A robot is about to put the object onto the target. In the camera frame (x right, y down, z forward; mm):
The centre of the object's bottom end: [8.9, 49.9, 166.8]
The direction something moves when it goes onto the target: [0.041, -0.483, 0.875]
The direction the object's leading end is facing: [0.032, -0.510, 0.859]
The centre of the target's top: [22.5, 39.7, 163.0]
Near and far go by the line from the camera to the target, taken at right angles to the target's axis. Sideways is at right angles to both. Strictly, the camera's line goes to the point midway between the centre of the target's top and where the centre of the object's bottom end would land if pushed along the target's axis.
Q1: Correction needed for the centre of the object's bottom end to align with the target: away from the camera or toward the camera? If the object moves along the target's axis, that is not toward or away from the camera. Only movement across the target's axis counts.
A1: Toward
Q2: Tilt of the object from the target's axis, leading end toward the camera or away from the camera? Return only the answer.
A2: Toward
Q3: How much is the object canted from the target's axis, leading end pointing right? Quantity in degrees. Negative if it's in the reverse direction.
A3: 0
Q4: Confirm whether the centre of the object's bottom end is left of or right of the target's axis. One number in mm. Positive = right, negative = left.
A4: -14
